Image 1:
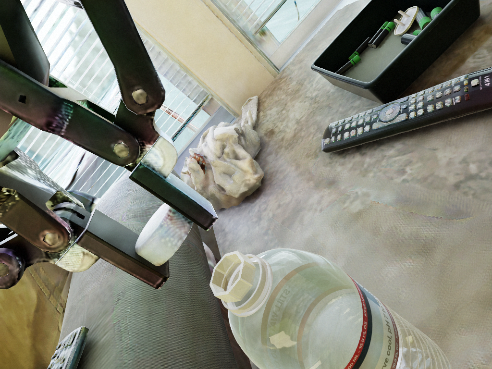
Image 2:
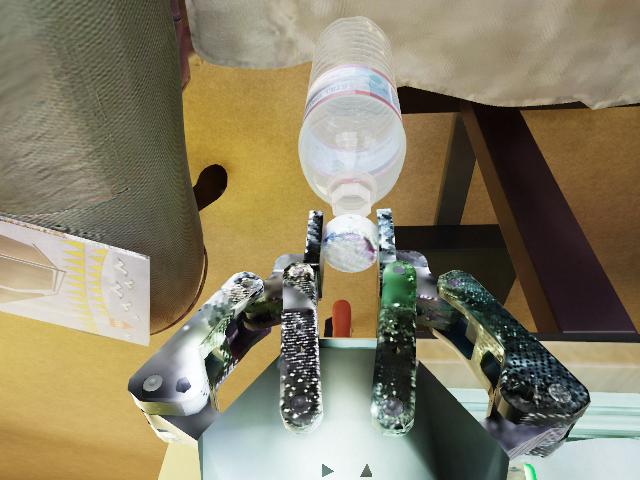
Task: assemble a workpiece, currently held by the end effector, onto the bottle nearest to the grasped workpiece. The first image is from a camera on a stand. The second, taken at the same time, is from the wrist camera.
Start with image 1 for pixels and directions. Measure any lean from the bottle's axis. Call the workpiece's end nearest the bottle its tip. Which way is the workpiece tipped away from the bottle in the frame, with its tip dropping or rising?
dropping
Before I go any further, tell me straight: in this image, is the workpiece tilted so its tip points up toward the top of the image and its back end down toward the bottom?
No
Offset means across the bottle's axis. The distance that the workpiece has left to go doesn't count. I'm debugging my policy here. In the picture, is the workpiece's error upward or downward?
Upward
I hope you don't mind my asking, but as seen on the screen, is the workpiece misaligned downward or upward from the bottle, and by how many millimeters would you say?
Upward, 2 mm
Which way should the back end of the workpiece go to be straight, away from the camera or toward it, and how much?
Toward the camera, 9.1 degrees.
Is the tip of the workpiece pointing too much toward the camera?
Yes
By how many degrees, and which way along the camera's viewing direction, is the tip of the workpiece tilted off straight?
9.1° toward the camera
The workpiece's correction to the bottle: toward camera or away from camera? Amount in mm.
Toward camera, 6 mm.
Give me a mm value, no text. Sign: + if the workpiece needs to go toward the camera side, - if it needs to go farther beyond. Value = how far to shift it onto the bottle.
6
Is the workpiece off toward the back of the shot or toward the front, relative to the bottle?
Toward the back
